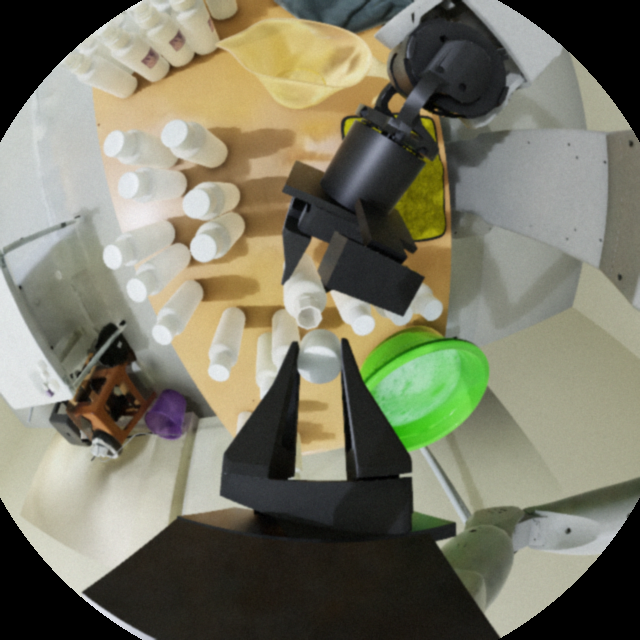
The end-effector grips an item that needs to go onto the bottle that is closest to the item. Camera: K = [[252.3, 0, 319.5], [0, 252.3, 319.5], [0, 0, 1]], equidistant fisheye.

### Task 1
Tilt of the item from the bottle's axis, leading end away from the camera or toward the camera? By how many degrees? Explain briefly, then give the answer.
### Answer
If it were straight, the item would be seen about 37° from end-on
It's seen about 28° from end-on
Its tail end leans 37 - 28 = 9° toward the camera, so its leading end points away from the camera
Answer: Away, 9 degrees
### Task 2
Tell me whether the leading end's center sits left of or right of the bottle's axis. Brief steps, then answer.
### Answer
Leading end at (320,347), bottle at (309,317)
Gap along the axis ≈ 34.7 mm
Pushed straight on, it lands at (313,319)
Its miss has a component of 4.4 px right
Scale that way ≈ 1.36 px/mm
Offset = 4.4 / 1.36 = 3.2 mm
Answer: Right
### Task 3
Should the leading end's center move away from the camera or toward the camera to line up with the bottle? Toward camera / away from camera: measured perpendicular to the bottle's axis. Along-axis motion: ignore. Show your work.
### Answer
Leading end at (320,347), bottle at (309,317)
Gap along the axis ≈ 34.7 mm
Pushed straight on, it lands at (313,319)
Its miss has a component of 3.1 px away from the camera
Scale that way ≈ 1.18 px/mm
Offset = 3.1 / 1.18 = 2.6 mm
Answer: Toward
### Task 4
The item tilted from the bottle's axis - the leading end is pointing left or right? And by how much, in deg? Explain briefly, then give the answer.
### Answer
Leading end at (320,347)
20 mm back along its center line: (319,363)
If it were straight, that would be at (325,367)
The difference has a component of 5.5 px left
At about 1.8 px/mm, that's 5.5 / 1.8 = 3.1 mm
Its tail end leans asin(3.1 / 20) = 9° that way, so its leading end points right
Answer: Right, 9 degrees
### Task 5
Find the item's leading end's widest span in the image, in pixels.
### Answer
40 px
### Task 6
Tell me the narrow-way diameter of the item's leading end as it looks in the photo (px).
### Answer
35 px
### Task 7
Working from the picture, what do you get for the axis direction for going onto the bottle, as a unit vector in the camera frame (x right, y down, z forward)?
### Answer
[-0.14, -0.49, 0.86]
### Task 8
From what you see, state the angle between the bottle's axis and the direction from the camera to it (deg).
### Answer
30 degrees
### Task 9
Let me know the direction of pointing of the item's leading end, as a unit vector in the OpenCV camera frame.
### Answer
[0.04, -0.37, 0.93]
